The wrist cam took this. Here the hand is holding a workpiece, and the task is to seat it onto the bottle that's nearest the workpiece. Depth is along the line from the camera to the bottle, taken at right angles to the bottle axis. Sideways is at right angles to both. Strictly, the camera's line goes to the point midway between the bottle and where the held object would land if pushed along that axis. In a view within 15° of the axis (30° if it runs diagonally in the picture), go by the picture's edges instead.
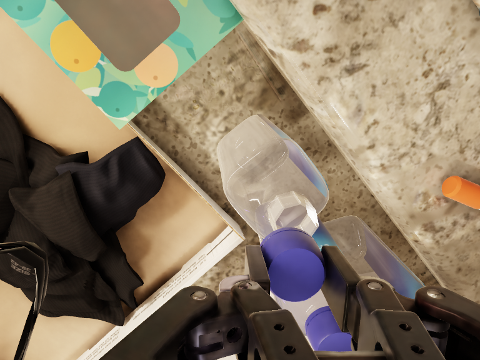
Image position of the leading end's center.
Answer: [287, 257]

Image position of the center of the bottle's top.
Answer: [296, 224]

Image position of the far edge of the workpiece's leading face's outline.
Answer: [301, 283]

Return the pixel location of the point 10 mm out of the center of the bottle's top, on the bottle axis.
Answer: [301, 232]

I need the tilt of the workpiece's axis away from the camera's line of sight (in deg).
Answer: 23.7°

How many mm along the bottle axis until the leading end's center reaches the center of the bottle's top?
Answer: 20.0 mm

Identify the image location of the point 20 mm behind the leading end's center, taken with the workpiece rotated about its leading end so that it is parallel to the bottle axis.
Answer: [298, 280]

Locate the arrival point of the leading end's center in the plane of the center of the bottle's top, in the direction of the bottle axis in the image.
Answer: [279, 238]

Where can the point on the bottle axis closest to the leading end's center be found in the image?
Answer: [306, 241]

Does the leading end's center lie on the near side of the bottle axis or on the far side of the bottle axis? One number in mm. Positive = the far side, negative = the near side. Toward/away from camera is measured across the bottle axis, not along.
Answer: 3.2

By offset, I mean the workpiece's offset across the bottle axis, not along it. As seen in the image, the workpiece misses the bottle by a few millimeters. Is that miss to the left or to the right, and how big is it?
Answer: To the left, 11.7 mm

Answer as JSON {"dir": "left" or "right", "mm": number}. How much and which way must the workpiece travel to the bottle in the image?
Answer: {"dir": "right", "mm": 11.7}

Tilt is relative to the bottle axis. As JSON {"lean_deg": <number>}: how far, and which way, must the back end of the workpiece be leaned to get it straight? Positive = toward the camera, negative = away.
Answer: {"lean_deg": -10.1}

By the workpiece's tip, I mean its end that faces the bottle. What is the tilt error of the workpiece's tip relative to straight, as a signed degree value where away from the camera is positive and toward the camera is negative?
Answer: +10.1°

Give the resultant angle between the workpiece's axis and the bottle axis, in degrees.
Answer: 10.2°

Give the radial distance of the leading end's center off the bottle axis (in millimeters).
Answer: 12.1 mm
